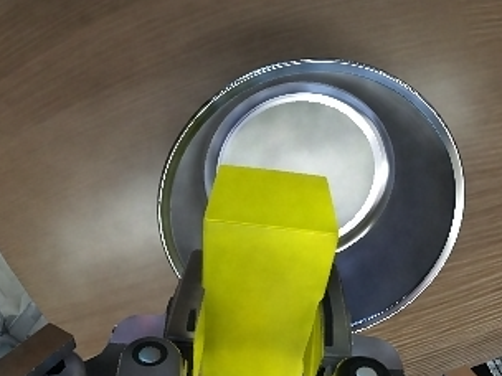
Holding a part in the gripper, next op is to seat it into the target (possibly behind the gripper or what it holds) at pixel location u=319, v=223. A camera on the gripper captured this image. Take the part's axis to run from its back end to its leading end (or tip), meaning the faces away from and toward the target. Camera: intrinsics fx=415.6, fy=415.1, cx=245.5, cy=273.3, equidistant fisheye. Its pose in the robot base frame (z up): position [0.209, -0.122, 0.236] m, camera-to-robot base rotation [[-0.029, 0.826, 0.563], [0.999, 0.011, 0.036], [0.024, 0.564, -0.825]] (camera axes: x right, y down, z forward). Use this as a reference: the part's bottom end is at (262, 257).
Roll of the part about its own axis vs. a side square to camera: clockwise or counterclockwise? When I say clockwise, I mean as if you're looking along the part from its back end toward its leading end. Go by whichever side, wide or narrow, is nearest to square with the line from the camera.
Clockwise

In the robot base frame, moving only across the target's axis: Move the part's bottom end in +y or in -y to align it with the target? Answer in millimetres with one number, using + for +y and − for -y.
22.5

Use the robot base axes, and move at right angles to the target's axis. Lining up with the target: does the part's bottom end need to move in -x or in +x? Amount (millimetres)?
0.9 mm +x

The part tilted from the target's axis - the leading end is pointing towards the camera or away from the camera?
Towards

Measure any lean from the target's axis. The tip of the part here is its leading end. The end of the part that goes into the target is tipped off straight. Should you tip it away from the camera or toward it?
away

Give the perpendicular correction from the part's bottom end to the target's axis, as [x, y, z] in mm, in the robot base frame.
[0.9, 22.5, 0.0]

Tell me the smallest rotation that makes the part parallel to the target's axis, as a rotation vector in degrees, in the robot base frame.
[-5, -4, 0]

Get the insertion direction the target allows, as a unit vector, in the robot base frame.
[0.00, 0.00, -1.00]

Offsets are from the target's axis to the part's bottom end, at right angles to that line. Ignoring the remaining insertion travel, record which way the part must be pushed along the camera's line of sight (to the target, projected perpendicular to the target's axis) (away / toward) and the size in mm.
Away, 7.4 mm

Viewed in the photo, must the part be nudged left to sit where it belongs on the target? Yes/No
No

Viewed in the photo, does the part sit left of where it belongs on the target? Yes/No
Yes

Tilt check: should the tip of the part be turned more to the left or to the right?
left

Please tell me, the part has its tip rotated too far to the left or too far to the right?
Too far to the right.

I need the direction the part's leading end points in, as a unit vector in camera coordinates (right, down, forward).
[0.07, -0.61, 0.79]

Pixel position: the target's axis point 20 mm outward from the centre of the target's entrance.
(330, 252)

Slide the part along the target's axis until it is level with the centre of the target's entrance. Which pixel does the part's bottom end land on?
(258, 220)

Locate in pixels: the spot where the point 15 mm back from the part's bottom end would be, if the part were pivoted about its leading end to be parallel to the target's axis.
(265, 286)
